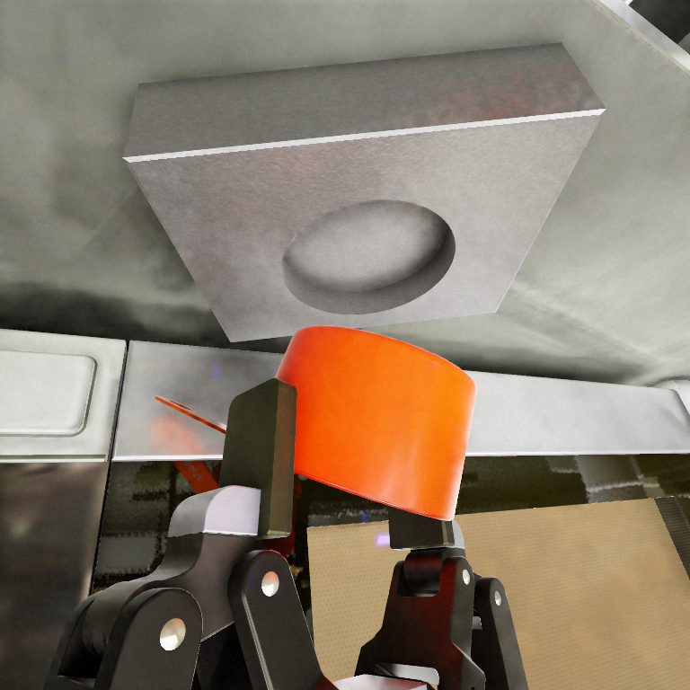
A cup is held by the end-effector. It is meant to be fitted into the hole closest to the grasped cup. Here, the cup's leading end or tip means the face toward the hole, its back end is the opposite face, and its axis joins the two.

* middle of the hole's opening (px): (368, 267)
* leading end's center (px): (383, 361)
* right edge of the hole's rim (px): (455, 251)
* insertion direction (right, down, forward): [-0.11, -0.88, 0.47]
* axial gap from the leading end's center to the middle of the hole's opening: 39.0 mm
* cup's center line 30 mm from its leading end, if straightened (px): (399, 453)
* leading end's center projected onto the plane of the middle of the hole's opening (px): (367, 267)
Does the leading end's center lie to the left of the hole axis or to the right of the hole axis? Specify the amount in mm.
left, 0.5 mm
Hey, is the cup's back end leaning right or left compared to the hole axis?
left
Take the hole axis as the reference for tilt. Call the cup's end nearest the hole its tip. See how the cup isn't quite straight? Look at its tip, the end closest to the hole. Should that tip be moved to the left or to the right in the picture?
Left
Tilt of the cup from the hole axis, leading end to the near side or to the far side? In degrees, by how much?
near side, 10°
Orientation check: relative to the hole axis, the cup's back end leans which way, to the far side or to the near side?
far side
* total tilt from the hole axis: 28°
